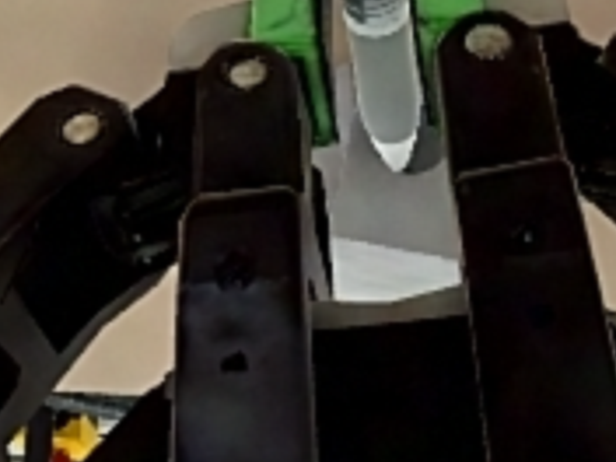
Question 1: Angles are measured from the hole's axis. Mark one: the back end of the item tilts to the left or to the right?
left
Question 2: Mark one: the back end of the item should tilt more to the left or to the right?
right
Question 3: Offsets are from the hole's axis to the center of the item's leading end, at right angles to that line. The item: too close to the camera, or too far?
Too close
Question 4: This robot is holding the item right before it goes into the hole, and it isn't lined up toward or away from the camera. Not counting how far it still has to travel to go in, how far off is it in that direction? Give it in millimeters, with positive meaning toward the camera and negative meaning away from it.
+7.4 mm
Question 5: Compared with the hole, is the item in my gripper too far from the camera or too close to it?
It's too close to the camera.
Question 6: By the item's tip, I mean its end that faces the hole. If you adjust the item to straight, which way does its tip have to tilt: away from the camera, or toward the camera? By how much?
Away from the camera, 8 degrees
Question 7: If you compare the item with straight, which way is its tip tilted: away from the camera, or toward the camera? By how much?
Toward the camera, 8 degrees
